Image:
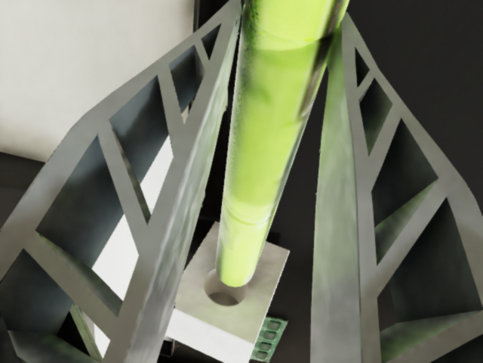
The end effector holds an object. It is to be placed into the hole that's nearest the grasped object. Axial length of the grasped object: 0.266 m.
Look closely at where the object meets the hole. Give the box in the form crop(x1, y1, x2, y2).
crop(150, 143, 370, 363)
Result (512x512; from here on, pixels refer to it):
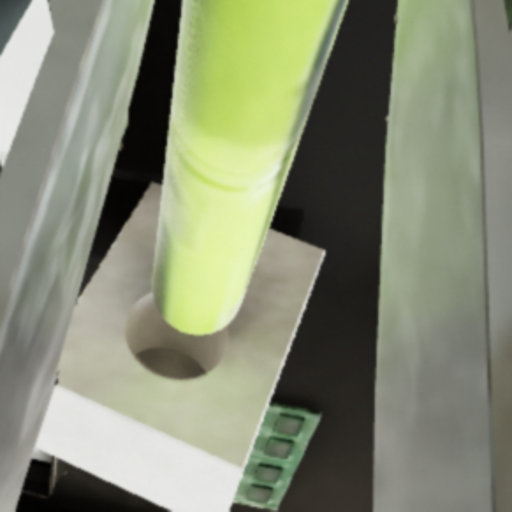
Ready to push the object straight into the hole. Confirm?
No. Tilt the object's rear end 15° away from the camera, pivoting on its leading end. Move the object 0.25 cm left and 0.64 cm toward the camera. Then guide it straight in.
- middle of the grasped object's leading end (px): (197, 292)
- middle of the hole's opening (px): (176, 332)
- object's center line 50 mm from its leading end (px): (224, 181)
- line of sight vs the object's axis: 21°
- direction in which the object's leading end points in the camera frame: [-0.10, 0.55, 0.83]
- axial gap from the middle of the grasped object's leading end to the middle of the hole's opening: 0.60 cm
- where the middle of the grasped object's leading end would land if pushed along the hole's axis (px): (193, 309)
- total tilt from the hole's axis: 15°
